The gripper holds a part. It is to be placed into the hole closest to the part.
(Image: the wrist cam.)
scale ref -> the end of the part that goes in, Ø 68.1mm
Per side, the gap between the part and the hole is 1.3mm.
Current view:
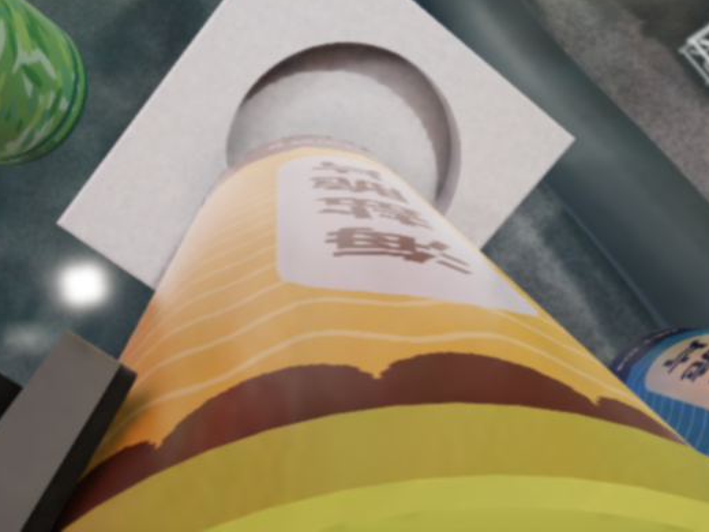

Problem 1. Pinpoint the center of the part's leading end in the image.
(308, 250)

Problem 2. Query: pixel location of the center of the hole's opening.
(344, 163)

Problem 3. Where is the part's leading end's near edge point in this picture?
(277, 138)

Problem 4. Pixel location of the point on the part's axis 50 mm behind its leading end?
(317, 298)

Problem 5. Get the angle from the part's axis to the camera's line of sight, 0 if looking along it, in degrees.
13.2°

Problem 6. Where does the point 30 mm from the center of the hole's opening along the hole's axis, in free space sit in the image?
(354, 188)

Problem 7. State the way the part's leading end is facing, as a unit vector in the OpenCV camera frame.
[-0.07, -0.17, 0.98]

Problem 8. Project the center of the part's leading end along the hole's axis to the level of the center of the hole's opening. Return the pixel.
(307, 241)

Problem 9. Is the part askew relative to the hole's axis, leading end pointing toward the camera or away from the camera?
Away

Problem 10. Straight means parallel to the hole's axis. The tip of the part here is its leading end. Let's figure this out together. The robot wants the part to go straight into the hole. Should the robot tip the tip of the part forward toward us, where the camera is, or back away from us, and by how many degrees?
Forward toward us, 5.7 degrees.

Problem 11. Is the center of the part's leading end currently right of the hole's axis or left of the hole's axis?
Left

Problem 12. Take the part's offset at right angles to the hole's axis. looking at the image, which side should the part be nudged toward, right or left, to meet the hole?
right

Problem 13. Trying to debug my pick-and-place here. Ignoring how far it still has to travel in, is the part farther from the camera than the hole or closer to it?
Farther

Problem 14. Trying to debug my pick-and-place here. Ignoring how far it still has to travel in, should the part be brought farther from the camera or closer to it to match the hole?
Closer

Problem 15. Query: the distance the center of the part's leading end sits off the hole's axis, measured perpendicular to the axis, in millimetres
26.5 mm
